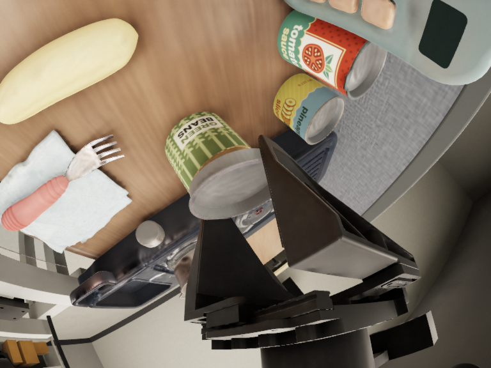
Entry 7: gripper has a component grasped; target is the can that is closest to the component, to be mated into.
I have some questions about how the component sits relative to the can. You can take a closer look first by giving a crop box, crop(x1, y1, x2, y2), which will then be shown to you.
crop(90, 40, 330, 280)
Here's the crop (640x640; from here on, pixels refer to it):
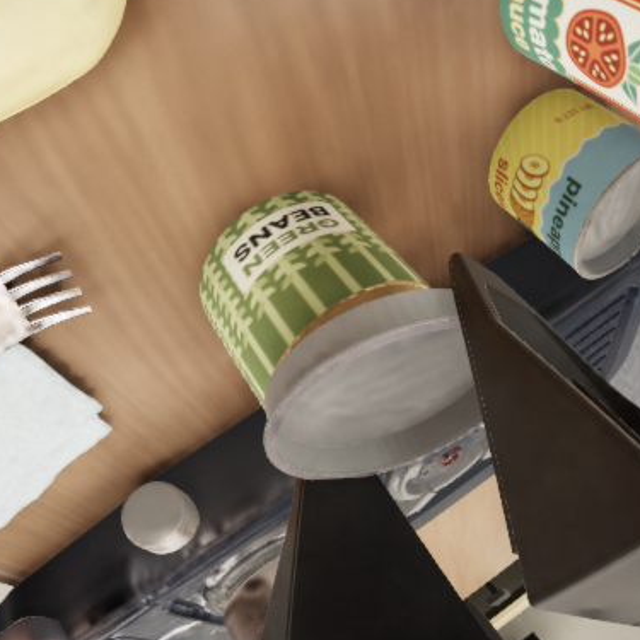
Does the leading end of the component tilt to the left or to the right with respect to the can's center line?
Right
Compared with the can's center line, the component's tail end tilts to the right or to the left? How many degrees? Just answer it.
14° left
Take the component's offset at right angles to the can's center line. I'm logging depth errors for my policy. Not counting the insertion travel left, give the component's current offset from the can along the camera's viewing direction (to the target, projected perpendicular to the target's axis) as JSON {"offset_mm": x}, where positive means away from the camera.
{"offset_mm": -31.7}
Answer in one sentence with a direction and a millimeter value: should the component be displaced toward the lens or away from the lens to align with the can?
It should be displaced 31.7 mm away from the lens.
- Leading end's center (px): (386, 374)
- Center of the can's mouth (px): (359, 364)
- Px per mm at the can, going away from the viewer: 1.7
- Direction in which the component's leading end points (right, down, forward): [-0.36, -0.81, 0.46]
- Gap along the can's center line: 26.1 mm
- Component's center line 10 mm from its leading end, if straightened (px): (411, 404)
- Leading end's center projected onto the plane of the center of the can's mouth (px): (330, 305)
